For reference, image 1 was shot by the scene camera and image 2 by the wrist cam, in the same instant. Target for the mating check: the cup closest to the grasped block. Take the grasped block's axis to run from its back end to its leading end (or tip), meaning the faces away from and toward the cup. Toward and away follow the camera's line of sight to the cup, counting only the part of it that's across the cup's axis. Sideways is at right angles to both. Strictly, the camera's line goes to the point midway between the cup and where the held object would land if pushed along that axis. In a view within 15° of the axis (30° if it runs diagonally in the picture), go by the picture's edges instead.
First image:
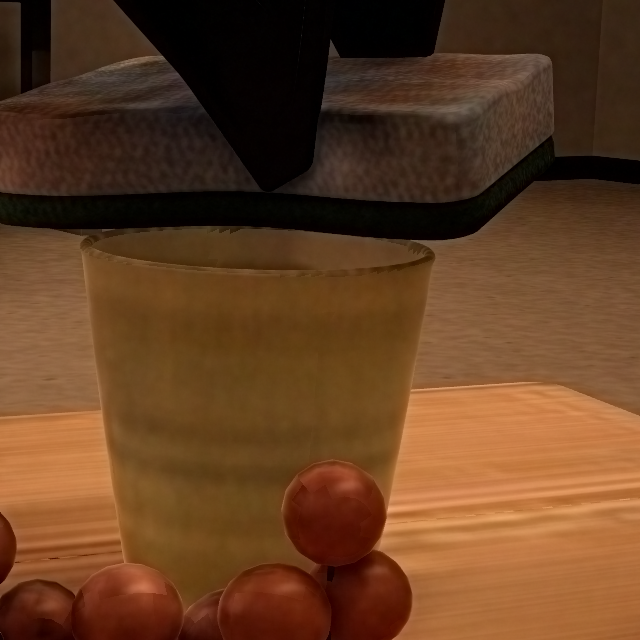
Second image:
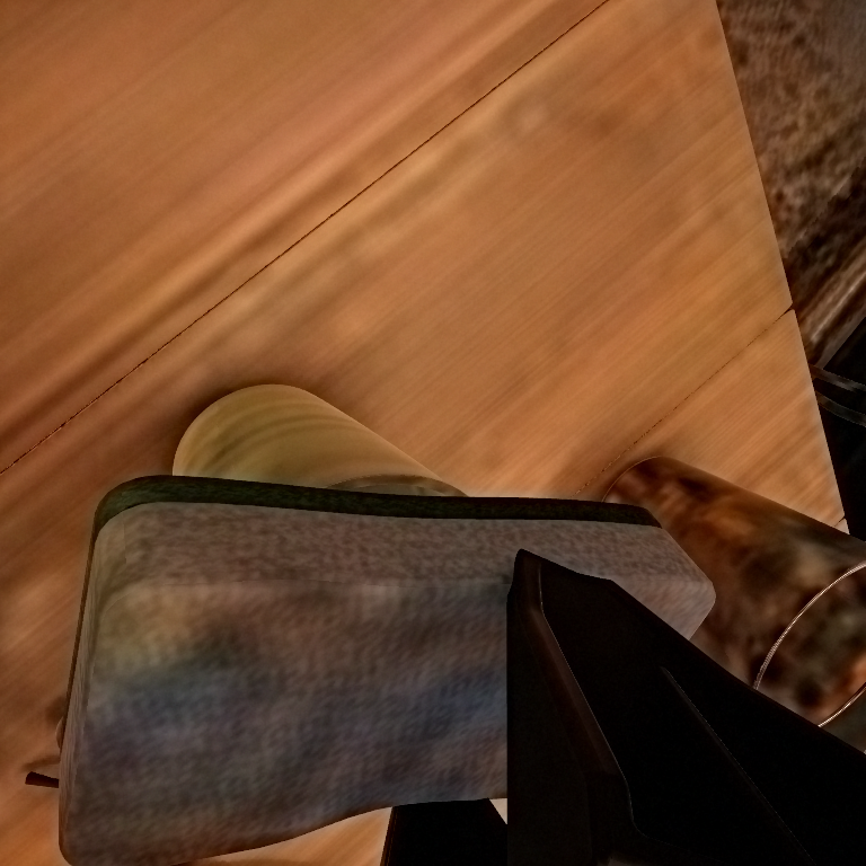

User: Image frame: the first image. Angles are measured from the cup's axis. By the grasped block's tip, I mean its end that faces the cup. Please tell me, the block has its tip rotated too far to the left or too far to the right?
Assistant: Too far to the right.

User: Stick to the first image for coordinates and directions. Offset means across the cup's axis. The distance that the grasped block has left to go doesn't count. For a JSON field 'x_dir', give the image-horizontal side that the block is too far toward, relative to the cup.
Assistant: right

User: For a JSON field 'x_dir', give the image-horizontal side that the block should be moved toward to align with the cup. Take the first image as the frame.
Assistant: left

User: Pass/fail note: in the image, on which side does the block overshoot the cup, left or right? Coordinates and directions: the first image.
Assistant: Right

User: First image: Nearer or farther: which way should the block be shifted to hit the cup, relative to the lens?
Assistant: Nearer

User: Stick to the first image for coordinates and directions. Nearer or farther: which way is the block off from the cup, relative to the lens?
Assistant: Farther

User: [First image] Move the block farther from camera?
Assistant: No

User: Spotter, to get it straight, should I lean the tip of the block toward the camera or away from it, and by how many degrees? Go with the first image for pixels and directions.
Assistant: Toward the camera, 7.7°
